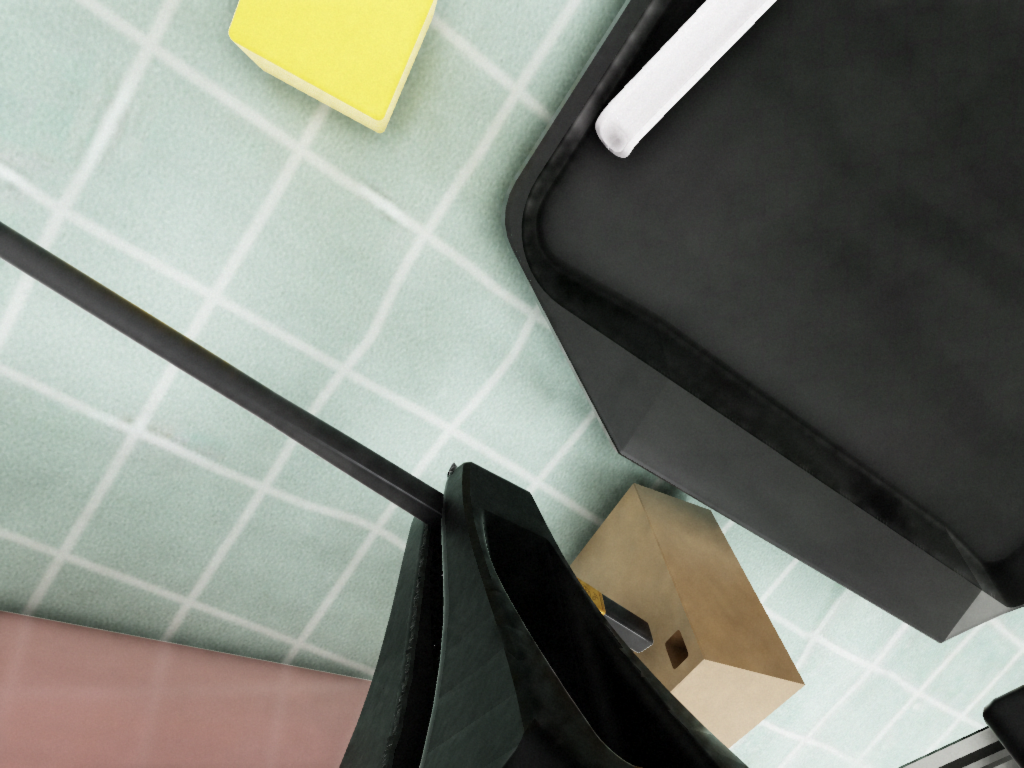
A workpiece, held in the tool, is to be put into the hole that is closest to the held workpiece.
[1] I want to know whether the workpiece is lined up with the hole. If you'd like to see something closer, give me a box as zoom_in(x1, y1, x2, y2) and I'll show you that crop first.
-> zoom_in(600, 580, 730, 710)
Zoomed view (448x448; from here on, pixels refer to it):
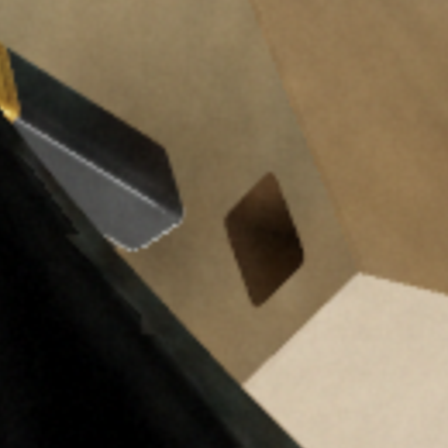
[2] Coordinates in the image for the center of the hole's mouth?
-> (263, 238)
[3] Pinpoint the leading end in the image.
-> (152, 201)
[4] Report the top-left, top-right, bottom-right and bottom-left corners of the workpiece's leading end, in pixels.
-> (114, 183), (169, 145), (192, 221), (135, 260)
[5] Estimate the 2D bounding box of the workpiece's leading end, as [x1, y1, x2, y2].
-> [114, 145, 192, 260]
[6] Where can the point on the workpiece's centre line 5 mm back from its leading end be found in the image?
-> (107, 173)
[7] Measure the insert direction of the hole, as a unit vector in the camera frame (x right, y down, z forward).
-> [0.89, 0.34, 0.31]
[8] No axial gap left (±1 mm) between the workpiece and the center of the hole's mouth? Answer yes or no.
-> no
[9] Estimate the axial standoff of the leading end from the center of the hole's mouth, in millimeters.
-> 9.9
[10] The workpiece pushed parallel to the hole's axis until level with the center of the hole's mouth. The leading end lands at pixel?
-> (260, 229)
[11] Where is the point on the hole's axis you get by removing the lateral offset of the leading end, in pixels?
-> (155, 211)
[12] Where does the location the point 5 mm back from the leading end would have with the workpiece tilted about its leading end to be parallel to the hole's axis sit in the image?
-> (96, 187)
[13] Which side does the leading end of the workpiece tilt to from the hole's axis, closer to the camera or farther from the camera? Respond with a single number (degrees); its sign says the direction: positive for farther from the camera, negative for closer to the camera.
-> 10
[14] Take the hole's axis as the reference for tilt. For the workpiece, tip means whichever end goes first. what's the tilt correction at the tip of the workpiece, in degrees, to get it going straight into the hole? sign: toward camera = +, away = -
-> +10°
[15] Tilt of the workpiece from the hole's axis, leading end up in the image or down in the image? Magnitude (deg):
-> 12° down
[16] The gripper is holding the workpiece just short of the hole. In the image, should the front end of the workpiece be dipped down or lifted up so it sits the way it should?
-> up
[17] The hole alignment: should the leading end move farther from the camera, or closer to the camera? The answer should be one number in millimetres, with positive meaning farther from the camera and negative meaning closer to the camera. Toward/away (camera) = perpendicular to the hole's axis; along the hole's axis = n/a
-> -0.5
